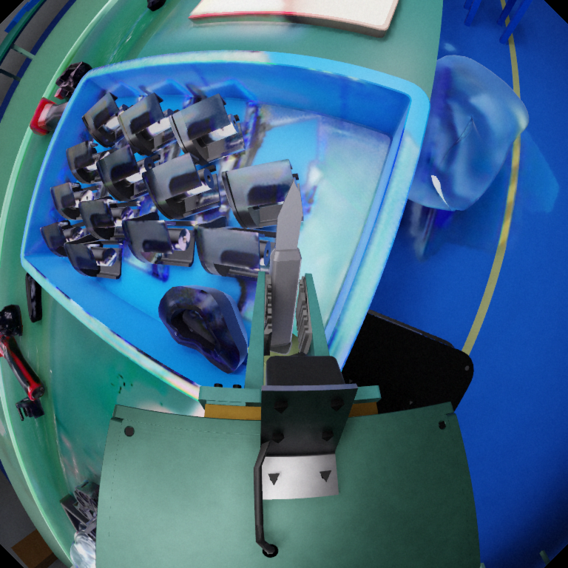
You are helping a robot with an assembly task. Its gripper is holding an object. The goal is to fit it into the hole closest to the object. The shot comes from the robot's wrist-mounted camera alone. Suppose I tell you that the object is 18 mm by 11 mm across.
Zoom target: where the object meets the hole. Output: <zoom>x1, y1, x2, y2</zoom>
<zoom>220, 250, 340, 370</zoom>
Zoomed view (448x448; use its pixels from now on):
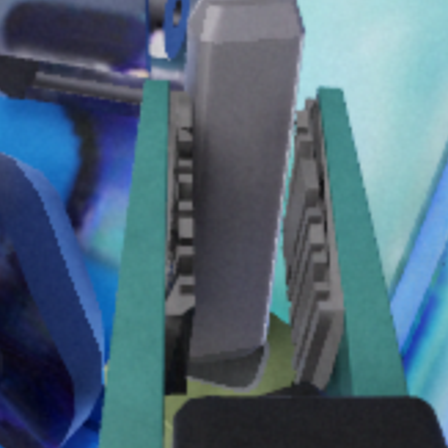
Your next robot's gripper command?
Tilt the object's back end 3 deg to the near side, pivoting on its leading end. Roll it 32 deg clockwise, as seen from its back end. Shift the object 1.7 mm left. Then push it straight in.
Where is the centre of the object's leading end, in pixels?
(217, 345)
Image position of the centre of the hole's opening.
(208, 352)
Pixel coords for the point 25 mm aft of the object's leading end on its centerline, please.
(226, 250)
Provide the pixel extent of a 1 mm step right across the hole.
4.9
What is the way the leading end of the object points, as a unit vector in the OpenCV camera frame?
[-0.08, 0.84, 0.54]
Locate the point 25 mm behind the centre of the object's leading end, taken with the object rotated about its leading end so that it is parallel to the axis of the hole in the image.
(225, 254)
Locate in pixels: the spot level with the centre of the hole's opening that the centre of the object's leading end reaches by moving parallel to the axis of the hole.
(216, 356)
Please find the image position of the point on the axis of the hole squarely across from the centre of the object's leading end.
(209, 342)
